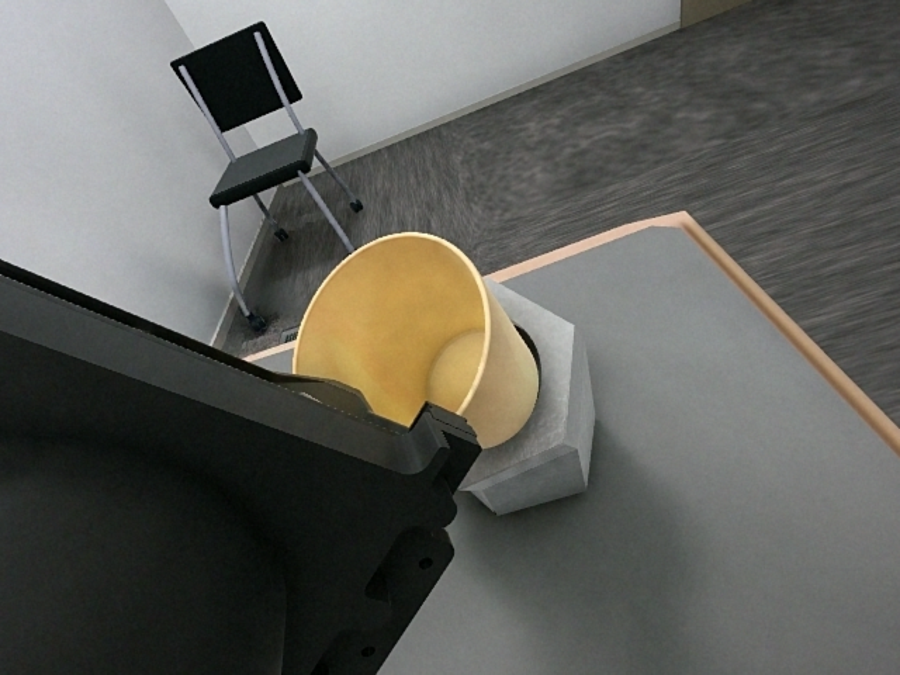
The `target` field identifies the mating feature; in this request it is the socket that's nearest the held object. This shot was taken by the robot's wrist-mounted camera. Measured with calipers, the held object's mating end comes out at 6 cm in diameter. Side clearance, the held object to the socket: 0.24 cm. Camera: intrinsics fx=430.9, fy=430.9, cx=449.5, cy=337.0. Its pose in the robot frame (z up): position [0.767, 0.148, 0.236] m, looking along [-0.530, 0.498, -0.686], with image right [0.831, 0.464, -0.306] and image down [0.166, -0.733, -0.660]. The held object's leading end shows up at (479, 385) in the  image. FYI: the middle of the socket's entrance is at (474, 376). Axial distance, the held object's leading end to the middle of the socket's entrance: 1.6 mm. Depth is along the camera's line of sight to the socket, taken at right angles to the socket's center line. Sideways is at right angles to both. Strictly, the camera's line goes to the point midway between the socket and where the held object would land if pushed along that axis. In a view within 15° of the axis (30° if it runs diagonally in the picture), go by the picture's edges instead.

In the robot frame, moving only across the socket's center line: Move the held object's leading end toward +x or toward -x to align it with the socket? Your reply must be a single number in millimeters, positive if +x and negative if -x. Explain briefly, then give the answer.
Move toward the bottom of the picture ≈ -2.5 mm, along [-0.20, -0.89, -0.40]
Move further from the camera ≈ 5.3 mm, along [-0.98, 0.17, 0.11]
x: -2.5 × -0.2 + 5.3 × -0.98 = -4.7 mm
Answer: -4.7
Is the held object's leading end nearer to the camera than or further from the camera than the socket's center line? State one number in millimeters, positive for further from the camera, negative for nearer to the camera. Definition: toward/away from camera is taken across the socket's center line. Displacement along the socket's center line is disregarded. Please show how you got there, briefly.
Leading end at (479, 385), socket at (474, 376)
Gap along the axis ≈ 1.6 mm
Pushed straight in, it lands at (480, 386)
Its miss has a component of 10.2 px nearer to the camera
Scale that way ≈ 1.91 px/mm
Offset = 10.2 / 1.91 = 5.3 mm
Answer: -5.3
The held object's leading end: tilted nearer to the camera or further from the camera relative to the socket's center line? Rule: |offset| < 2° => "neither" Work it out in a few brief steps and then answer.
If it were straight, the held object would be seen about 26° from end-on
It's seen about 27° from end-on
Its tail end leans 27 - 26 = 1° further from the camera, so its leading end points nearer to the camera
Answer: neither
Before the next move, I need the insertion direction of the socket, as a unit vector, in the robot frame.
[-0.03, 0.42, -0.91]
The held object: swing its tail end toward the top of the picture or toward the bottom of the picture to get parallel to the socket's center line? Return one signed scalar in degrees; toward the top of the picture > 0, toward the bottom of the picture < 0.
1
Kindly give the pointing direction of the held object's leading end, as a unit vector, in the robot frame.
[0.00, 0.43, -0.90]
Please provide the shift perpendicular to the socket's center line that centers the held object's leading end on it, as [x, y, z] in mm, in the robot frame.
[-4.7, 3.1, 1.6]
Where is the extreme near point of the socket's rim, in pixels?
(533, 407)
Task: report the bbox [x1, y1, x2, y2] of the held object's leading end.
[427, 326, 539, 448]
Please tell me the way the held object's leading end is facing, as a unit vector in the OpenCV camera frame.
[0.47, 0.28, 0.84]
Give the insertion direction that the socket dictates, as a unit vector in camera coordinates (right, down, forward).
[0.45, 0.29, 0.85]
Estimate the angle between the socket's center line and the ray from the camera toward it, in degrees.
27°
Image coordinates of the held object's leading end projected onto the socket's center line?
(472, 376)
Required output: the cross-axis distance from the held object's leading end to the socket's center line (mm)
5.9 mm
